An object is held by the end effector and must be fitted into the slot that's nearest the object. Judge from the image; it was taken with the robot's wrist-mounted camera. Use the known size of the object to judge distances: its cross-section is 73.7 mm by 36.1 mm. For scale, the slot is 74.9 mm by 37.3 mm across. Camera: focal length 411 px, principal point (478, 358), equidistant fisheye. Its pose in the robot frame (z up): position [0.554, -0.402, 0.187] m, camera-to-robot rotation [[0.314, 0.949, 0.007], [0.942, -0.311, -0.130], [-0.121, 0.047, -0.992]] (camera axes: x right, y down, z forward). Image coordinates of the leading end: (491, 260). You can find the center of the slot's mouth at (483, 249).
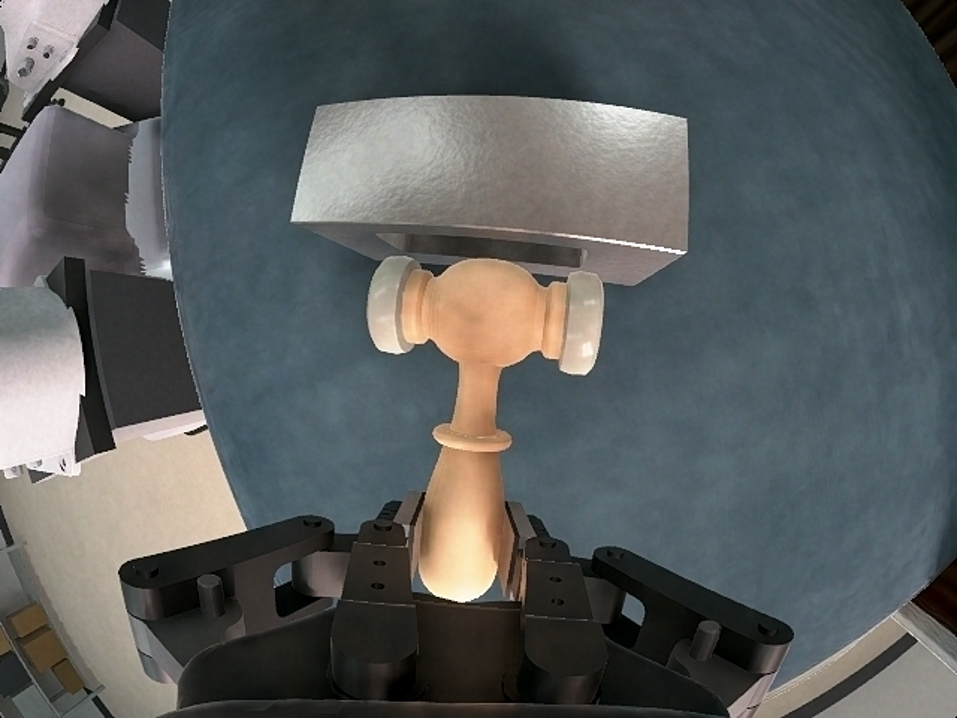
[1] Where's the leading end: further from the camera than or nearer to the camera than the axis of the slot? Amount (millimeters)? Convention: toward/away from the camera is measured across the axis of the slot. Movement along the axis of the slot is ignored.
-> Unclear from this view: somewhere between 19 mm nearer and 7 mm nearer. A closer look or another angle would help.
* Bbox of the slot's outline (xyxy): [369, 231, 590, 269]
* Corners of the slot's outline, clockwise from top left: (369, 231), (590, 249), (580, 269), (404, 252)
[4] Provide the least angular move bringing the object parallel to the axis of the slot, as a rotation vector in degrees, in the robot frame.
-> [1, 2, -1]
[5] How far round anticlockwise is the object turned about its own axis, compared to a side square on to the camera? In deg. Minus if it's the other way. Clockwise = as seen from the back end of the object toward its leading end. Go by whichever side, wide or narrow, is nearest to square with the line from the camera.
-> 7
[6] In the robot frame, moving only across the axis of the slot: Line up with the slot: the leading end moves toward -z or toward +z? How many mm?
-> Unclear from this view: probably between 16 mm -z and 6 mm -z. A closer look or another angle would help.
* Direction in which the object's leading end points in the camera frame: [0.11, -0.99, -0.01]
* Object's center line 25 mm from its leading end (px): (483, 333)
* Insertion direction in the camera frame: [0.12, -0.99, -0.06]
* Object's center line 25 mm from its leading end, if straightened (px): (482, 333)
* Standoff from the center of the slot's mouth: 6 mm
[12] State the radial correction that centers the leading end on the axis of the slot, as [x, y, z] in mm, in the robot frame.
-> [-2.1, -4.5, -12.4]
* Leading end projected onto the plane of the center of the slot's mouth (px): (493, 243)
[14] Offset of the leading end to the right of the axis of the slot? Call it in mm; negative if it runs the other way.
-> 3
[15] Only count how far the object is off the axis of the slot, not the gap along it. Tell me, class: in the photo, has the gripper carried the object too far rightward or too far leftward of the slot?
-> It has carried it too far rightward.
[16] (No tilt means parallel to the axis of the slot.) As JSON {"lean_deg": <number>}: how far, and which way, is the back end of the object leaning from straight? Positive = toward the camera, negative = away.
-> {"lean_deg": 3}
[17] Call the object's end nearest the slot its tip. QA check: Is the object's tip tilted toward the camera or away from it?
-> The tip is tilted 3° away from the camera.
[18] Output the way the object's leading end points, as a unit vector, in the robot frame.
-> [-0.91, 0.42, -0.05]
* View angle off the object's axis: 77°
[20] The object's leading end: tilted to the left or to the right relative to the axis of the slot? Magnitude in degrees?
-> 0°
